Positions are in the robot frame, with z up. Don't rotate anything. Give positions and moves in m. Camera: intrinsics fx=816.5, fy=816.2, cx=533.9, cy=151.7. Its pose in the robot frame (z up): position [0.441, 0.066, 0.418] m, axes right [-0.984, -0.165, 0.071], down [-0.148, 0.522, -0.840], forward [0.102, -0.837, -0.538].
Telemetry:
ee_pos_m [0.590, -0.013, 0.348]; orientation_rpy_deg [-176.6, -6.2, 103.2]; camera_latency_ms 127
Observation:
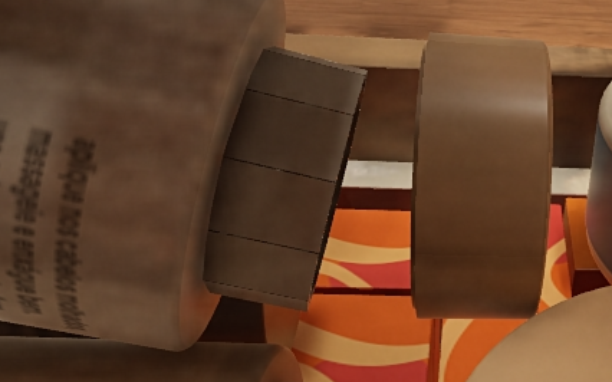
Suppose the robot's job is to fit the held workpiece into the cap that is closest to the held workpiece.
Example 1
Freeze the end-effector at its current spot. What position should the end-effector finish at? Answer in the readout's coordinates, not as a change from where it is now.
[0.590, -0.013, 0.348]
